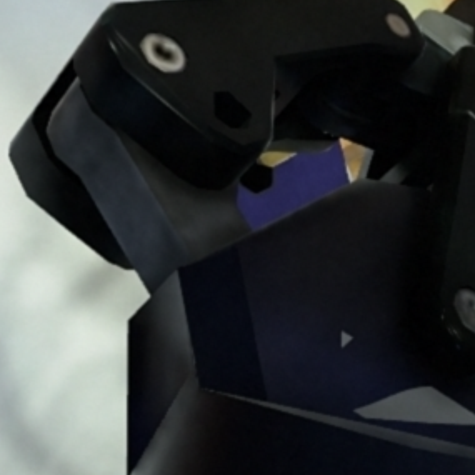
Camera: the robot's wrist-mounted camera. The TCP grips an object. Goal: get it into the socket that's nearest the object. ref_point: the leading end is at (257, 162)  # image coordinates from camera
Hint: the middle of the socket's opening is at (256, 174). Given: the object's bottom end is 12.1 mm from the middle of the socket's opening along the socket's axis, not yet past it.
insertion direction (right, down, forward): [-0.47, 0.32, 0.82]
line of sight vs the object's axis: 26 degrees
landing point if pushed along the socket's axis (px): (245, 171)
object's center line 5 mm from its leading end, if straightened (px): (262, 158)

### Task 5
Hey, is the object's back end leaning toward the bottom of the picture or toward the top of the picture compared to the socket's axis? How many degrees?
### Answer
down, 1 degree

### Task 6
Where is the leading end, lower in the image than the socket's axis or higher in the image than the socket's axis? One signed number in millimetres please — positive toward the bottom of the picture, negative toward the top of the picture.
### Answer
-0.6

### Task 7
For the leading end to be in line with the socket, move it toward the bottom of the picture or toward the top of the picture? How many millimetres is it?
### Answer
down, 0.6 mm
